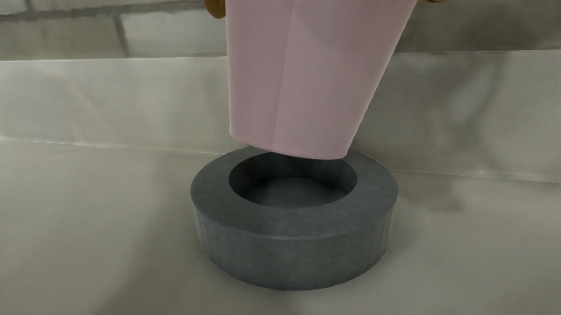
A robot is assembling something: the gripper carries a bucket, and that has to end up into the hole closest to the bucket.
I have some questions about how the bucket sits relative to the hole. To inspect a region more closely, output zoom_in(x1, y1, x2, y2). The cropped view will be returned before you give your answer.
zoom_in(140, 0, 440, 300)
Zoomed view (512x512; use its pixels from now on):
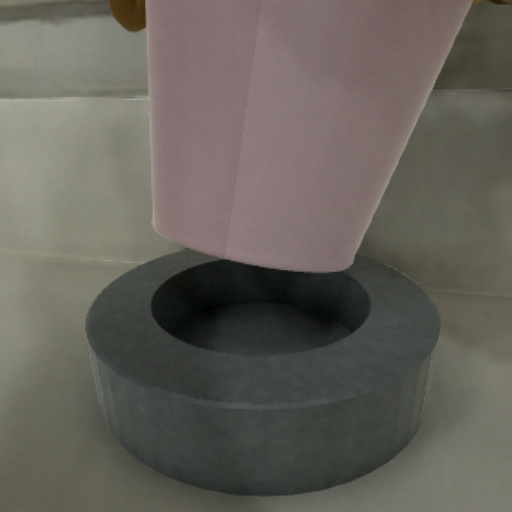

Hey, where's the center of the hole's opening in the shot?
[259, 294]

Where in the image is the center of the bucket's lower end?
[252, 240]

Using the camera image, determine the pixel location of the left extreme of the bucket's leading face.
[154, 221]

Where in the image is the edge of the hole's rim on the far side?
[258, 256]

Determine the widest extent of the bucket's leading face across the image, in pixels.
204

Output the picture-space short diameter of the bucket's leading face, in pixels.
40

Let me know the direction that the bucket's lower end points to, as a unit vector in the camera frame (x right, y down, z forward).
[-0.19, 0.95, 0.26]

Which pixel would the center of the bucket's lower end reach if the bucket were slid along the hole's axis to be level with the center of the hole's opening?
[253, 291]

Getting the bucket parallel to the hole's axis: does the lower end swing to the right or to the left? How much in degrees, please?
12° right

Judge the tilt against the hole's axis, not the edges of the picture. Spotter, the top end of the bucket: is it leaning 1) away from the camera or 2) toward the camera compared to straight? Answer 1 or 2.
1

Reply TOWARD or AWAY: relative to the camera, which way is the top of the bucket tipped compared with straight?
AWAY

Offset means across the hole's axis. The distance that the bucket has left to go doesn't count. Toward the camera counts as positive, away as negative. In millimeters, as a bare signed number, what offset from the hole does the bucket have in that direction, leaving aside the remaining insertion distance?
-2

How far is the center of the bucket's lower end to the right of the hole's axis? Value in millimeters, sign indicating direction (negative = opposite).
-2

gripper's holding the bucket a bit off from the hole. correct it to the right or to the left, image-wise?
to the right

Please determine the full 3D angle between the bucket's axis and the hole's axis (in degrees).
14
